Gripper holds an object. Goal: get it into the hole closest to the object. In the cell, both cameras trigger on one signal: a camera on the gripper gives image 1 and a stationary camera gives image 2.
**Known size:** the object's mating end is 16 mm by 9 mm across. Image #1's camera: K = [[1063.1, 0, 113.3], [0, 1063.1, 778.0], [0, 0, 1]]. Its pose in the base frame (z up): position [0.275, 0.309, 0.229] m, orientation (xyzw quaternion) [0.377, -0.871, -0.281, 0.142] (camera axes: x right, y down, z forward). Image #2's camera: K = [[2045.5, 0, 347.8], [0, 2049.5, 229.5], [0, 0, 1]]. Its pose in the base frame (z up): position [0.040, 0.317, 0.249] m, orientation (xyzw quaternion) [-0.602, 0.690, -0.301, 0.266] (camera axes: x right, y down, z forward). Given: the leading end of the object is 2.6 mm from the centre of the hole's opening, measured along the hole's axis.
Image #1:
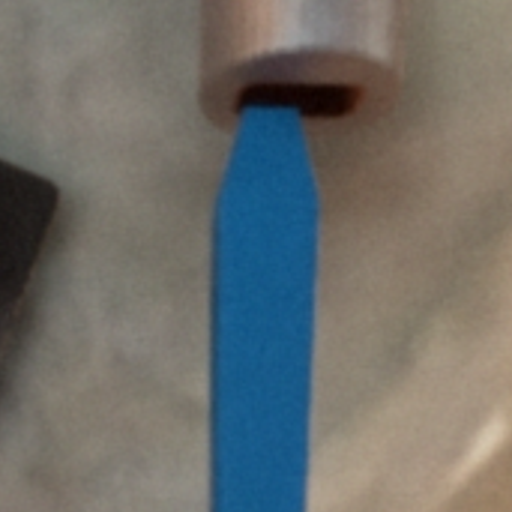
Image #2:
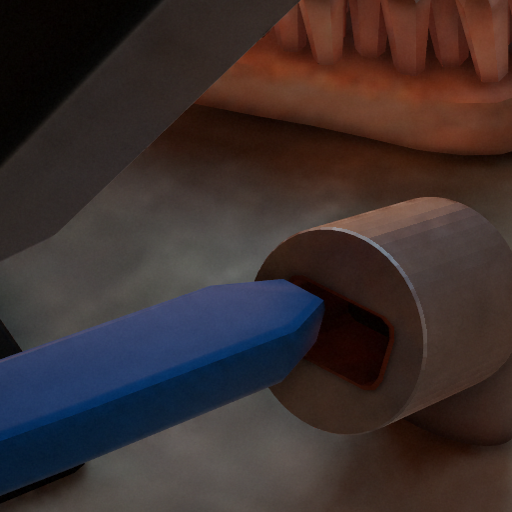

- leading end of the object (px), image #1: (267, 115)
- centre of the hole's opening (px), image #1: (298, 101)
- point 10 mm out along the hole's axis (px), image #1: (296, 173)
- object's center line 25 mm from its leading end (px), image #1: (263, 293)
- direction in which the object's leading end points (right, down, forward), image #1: [0.00, -0.98, -0.19]
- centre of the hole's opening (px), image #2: (333, 332)
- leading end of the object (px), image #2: (298, 313)
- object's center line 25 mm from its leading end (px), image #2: (194, 353)
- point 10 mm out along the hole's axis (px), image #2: (294, 346)
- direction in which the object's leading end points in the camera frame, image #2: [0.53, -0.18, 0.83]
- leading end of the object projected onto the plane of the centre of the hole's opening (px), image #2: (308, 309)
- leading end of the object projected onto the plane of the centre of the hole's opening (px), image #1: (267, 96)

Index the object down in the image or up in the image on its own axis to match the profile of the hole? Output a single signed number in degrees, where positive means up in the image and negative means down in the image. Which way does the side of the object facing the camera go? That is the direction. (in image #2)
+1

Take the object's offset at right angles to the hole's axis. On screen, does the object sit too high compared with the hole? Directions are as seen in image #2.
Yes

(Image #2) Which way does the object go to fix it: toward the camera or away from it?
Toward the camera, 2.8 mm.

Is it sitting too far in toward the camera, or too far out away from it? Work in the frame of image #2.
Too far out away from it

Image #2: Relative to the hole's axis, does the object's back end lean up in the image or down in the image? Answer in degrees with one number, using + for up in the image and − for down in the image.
-1

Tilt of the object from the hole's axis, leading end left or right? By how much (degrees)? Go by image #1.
0°
